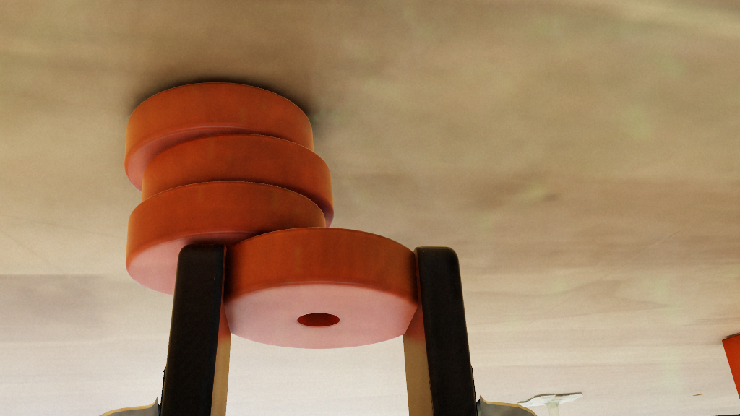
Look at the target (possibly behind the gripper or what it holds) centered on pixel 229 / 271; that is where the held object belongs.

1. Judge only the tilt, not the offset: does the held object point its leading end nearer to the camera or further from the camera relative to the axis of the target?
Further
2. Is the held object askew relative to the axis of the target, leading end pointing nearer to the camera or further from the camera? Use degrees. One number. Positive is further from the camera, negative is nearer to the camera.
+2
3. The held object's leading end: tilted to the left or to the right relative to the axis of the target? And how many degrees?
Right, 4°
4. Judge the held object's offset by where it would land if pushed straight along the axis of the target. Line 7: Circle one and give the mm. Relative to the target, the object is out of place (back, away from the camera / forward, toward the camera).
Forward, toward the camera, 4.6 mm
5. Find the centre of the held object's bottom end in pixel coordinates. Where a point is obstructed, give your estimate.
[320, 267]
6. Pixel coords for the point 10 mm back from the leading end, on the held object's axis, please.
[320, 320]
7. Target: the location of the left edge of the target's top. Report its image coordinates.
[126, 275]
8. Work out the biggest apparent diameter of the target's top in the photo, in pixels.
204 px
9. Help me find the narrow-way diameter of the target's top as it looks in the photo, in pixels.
69 px
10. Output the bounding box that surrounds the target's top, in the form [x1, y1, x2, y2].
[124, 232, 328, 301]
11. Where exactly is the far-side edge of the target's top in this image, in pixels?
[235, 301]
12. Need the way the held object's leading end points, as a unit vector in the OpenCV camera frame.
[-0.02, -0.89, 0.46]
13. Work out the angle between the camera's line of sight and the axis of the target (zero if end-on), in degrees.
70°
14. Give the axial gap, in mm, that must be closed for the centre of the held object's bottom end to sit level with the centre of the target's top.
1.8 mm
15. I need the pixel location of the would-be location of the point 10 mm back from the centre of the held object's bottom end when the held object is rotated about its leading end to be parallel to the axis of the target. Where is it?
[323, 320]
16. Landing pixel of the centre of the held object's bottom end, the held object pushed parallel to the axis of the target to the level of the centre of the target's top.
[320, 258]
